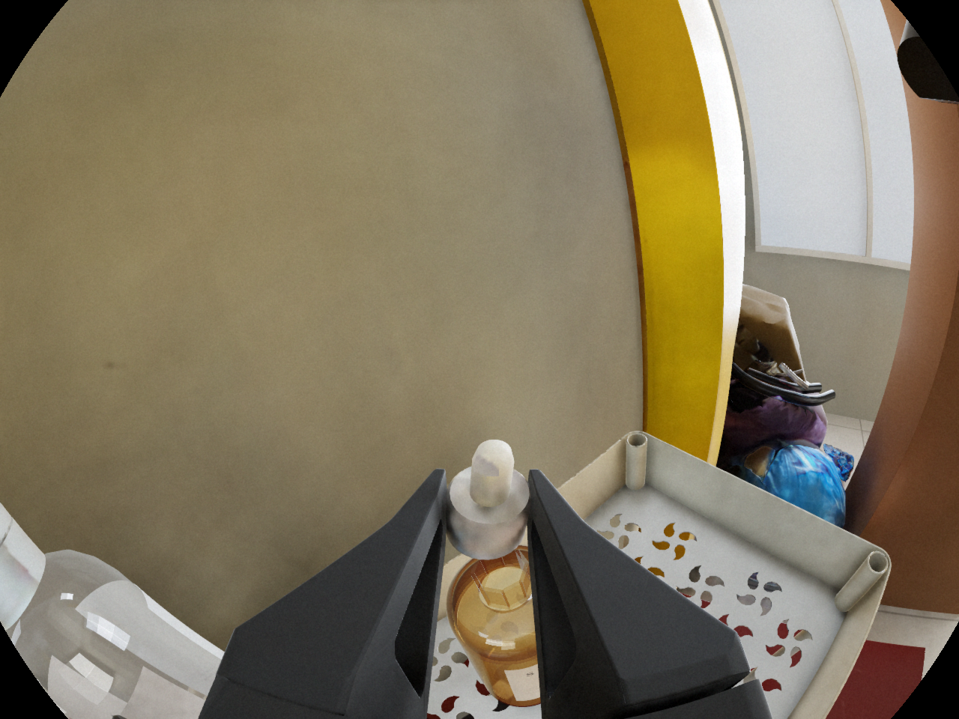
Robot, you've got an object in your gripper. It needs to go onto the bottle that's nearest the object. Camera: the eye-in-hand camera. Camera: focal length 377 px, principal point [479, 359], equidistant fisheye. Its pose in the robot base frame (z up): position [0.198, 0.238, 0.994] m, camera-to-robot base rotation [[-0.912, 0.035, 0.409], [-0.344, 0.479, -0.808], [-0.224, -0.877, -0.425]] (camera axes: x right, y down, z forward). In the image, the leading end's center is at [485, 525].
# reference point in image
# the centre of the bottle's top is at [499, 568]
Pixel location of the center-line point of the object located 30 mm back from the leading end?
[485, 459]
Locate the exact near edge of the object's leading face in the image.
[496, 558]
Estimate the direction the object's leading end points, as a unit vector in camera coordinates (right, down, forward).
[0.01, 0.86, 0.52]
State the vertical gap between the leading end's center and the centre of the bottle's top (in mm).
19 mm
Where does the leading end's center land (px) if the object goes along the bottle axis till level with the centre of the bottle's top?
[497, 558]
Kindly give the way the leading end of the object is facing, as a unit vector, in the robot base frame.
[0.23, -0.01, -0.97]
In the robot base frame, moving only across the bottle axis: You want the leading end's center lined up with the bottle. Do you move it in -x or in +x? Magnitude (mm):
-x, 2 mm
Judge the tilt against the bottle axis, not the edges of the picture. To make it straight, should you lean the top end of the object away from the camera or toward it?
away
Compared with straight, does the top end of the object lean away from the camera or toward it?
toward
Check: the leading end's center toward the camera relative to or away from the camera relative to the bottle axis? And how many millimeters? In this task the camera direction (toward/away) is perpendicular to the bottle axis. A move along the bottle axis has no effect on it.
Away, 4 mm
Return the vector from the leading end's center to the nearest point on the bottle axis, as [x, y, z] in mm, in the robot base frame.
[-1.8, 3.6, 0.0]
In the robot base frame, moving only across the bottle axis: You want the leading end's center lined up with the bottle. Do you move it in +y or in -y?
+y
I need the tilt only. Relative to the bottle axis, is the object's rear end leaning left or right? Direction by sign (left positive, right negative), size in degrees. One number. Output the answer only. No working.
-10.4
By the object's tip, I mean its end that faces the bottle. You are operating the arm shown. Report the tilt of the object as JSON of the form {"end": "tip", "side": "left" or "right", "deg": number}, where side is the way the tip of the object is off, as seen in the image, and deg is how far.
{"end": "tip", "side": "left", "deg": 10.4}
